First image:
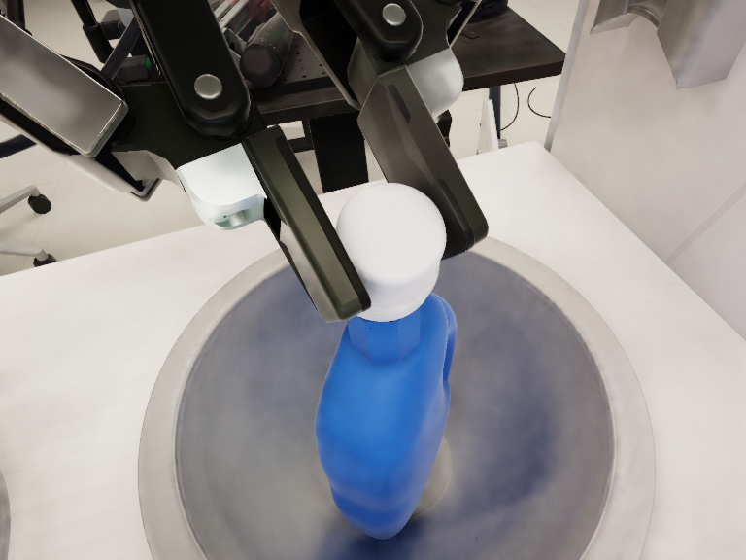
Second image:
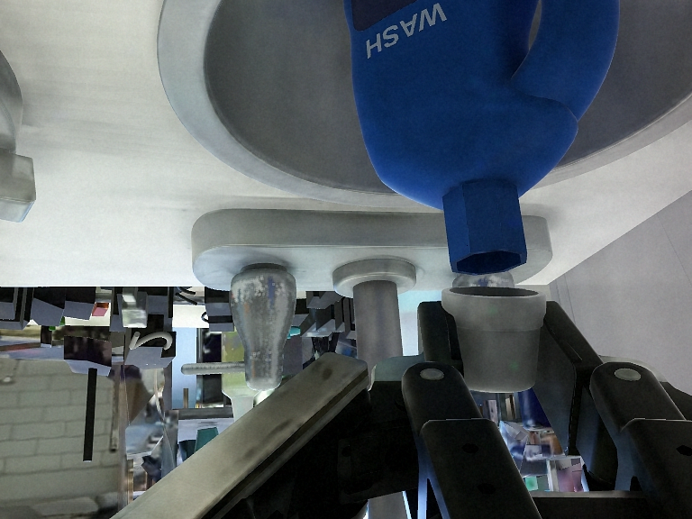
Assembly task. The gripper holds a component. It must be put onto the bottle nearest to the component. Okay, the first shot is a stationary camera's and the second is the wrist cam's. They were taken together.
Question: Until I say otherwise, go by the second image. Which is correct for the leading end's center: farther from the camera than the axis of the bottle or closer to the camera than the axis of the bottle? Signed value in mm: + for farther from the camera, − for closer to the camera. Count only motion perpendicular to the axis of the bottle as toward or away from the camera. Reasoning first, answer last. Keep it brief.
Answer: The second image: leading end at [493, 291], bottle at [488, 263]
The first image: leading end at [380, 269], bottle at [382, 290]
Let g be the gap along the axis, d the offset away from the second image's camera, and s the offset to the right in the second image
s ≈ 0.0 mm
In the second image it looks 7.1 mm out along the axis: 0.95 g + 0.32 d = 7.1
In the first image it looks 4.9 mm out along the axis: 0.64 g - 0.58 d + 0.51 s = 4.9
Solving: g = 7.5 mm, d = -0.1 mm
=> -0.1
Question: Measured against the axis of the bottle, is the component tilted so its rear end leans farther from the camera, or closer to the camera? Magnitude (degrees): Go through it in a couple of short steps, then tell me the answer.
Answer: If it were straight, the component would be seen about 74° from end-on
It's seen about 96° from end-on
Its rear end leans 96 - 74 = 22° farther from the camera, so its leading end points closer to the camera
=> farther, 22°
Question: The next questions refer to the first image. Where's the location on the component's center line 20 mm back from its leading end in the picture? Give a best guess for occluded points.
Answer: [390, 235]
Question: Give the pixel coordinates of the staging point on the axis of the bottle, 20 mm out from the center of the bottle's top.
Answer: [377, 231]
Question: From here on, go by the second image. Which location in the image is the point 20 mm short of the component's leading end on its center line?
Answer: [491, 370]
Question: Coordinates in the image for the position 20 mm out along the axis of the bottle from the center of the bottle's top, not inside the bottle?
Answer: [500, 340]
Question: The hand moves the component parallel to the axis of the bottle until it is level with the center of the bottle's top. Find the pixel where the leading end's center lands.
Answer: [488, 262]
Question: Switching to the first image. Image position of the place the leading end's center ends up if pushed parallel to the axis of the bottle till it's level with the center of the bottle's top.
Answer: [382, 289]
